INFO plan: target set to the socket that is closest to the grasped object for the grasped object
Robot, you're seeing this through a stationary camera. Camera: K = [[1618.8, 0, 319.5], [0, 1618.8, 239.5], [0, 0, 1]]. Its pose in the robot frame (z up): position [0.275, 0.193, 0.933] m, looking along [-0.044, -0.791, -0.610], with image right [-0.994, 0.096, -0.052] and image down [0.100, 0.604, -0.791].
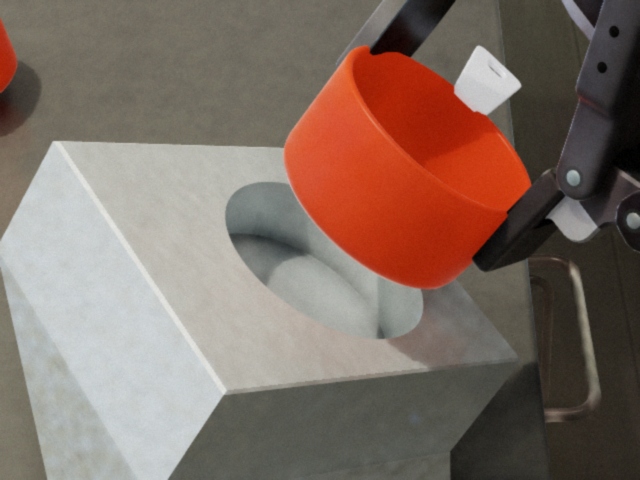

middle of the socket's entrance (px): [326, 257]
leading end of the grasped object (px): [364, 214]
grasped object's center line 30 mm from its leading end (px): [434, 136]
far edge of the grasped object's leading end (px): [387, 179]
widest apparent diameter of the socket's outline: 226 px
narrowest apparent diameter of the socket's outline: 113 px
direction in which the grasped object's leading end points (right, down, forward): [-0.59, 0.67, 0.45]
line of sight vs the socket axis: 59.9°
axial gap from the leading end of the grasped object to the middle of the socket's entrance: 20.7 mm
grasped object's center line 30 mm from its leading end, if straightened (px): [421, 130]
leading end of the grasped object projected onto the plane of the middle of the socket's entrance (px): [327, 269]

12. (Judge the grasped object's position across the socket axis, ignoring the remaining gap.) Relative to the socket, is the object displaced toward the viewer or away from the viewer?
Toward the viewer

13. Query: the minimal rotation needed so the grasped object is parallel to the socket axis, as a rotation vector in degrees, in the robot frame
[0, 8, 0]

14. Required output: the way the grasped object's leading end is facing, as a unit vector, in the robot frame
[0.63, -0.01, -0.77]

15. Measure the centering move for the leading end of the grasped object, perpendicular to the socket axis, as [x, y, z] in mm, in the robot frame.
[0.0, -5.4, 0.0]

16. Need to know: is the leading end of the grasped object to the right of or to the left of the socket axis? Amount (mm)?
right, 2.3 mm

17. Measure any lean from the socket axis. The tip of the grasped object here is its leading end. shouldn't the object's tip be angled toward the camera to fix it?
no

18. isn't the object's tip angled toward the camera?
yes

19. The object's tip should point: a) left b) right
b

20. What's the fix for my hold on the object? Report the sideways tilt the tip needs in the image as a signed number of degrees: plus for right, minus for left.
7.0°
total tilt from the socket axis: 7.6°
